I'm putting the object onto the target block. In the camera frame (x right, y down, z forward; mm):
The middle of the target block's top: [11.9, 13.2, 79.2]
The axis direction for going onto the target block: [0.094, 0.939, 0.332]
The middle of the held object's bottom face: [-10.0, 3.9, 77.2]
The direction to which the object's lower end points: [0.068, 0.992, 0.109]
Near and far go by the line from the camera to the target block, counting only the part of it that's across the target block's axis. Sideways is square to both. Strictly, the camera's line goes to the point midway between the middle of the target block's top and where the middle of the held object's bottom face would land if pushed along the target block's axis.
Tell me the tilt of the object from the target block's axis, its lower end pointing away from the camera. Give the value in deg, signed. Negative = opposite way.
-13

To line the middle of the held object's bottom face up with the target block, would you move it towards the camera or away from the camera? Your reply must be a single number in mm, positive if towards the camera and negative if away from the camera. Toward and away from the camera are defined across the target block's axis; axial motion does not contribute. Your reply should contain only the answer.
2

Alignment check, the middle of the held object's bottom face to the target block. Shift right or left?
Right
